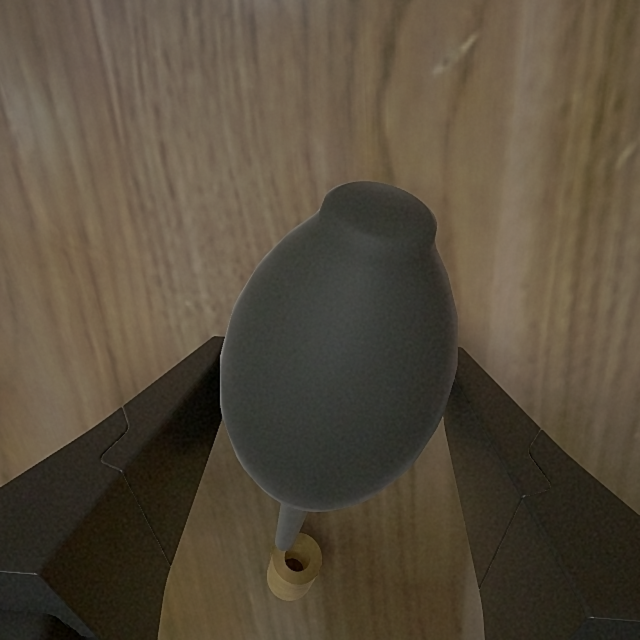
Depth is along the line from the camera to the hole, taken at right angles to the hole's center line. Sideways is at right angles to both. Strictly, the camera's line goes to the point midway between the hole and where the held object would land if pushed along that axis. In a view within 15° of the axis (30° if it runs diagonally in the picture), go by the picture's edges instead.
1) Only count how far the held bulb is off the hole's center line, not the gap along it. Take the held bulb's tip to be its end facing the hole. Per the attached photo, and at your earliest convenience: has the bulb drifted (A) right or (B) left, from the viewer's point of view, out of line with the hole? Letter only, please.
B
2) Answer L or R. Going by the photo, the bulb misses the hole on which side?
L
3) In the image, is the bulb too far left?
Yes
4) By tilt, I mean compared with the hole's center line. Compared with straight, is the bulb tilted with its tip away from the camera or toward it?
It's tilted with its tip toward the camera.
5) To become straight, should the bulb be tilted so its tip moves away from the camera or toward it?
It should be tilted so its tip moves away from the camera.
